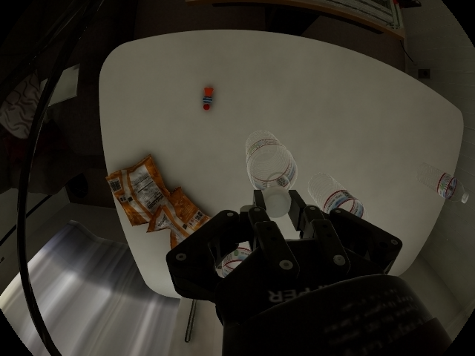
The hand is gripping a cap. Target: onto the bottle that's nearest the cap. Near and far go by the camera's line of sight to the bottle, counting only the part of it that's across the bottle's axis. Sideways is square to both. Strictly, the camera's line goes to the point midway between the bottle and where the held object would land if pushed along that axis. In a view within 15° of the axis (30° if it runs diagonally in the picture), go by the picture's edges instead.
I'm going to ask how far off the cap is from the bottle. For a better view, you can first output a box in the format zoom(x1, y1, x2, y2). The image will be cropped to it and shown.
zoom(230, 130, 330, 230)
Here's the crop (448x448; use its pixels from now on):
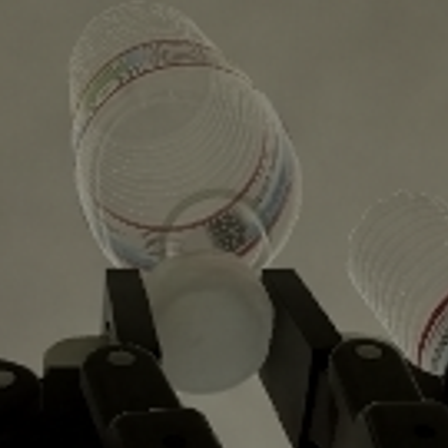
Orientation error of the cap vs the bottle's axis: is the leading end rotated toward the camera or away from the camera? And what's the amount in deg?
Away, 3°
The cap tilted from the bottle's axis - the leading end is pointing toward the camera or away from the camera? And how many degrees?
Away, 3°
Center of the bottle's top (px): (224, 263)
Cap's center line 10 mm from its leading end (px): (207, 334)
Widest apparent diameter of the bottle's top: 99 px
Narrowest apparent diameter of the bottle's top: 86 px
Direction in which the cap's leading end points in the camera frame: [0.01, -0.33, 0.94]
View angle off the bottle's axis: 28°
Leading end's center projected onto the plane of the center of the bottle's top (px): (183, 272)
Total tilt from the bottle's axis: 3°
